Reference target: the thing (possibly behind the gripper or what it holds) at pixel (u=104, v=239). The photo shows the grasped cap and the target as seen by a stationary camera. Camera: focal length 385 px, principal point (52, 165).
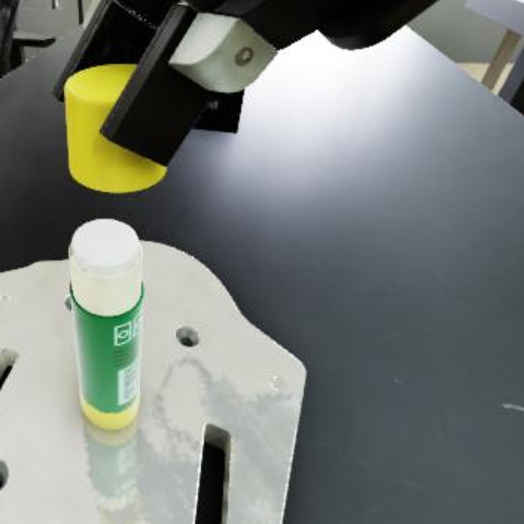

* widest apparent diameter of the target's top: 68 px
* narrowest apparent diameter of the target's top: 46 px
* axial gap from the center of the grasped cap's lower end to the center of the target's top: 30.6 mm
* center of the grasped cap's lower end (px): (116, 165)

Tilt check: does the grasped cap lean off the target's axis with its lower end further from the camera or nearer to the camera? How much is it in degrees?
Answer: 0 degrees
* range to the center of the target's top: 14.5 cm
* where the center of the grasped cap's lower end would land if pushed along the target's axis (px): (117, 235)
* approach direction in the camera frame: [0.09, 0.85, 0.52]
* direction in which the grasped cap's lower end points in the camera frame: [0.08, 0.85, 0.52]

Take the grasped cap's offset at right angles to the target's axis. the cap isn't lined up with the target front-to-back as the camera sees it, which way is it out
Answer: back, away from the camera

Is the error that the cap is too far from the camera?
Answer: Yes
